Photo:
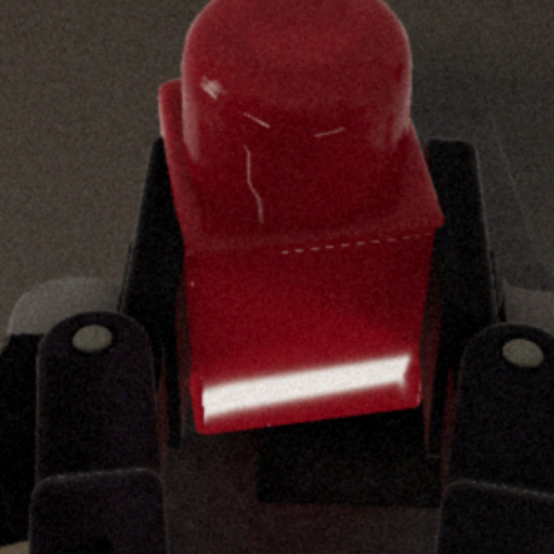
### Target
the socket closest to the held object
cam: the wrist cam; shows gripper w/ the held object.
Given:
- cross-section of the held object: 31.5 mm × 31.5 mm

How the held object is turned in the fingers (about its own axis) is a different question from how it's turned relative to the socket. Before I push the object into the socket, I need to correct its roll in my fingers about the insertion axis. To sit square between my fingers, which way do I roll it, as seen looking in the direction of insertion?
Clockwise
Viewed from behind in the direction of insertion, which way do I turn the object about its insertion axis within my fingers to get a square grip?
Clockwise
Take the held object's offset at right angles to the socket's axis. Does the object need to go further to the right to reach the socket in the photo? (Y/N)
Y
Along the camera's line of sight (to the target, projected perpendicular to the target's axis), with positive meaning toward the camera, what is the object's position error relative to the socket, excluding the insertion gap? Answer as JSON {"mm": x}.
{"mm": -1.4}
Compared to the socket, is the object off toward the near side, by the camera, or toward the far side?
Toward the far side, 1.4 mm.
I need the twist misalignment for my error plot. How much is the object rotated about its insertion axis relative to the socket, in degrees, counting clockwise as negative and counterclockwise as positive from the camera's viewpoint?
10.6°
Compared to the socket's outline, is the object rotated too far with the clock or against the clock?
against
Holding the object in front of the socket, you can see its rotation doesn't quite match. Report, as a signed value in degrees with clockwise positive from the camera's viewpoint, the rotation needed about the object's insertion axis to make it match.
+10.6 degrees
